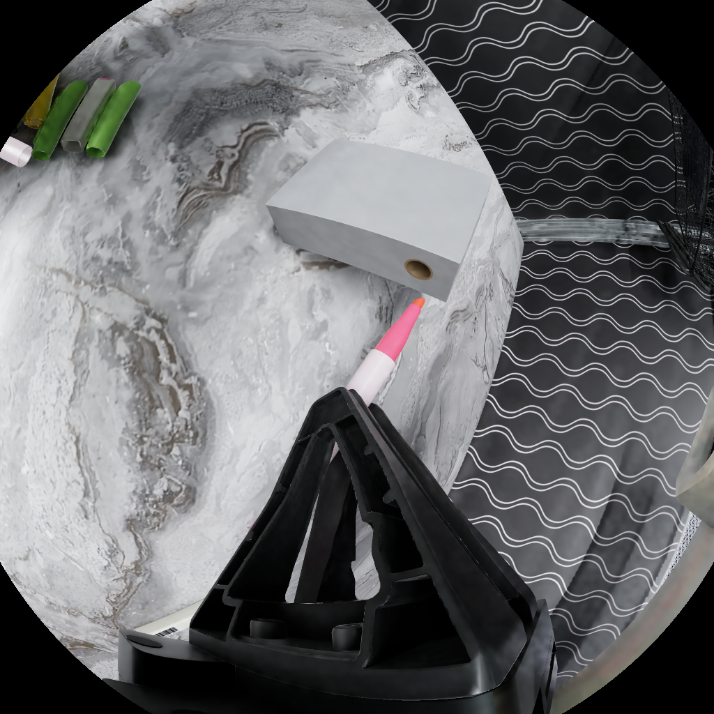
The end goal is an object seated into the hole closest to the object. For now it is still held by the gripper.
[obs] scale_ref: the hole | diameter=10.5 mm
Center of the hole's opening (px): (418, 269)
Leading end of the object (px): (421, 298)
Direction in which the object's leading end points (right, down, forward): [0.55, -0.80, 0.22]
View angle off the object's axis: 60 degrees
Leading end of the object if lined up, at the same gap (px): (405, 294)
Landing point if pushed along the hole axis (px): (433, 272)
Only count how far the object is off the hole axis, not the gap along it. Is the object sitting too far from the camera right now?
No
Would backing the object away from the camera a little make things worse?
No
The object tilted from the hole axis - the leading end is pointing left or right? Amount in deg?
Right, 6 degrees
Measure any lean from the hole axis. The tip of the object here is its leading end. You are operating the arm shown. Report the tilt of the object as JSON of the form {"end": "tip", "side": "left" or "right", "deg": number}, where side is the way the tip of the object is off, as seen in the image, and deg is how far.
{"end": "tip", "side": "right", "deg": 6}
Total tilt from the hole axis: 6 degrees
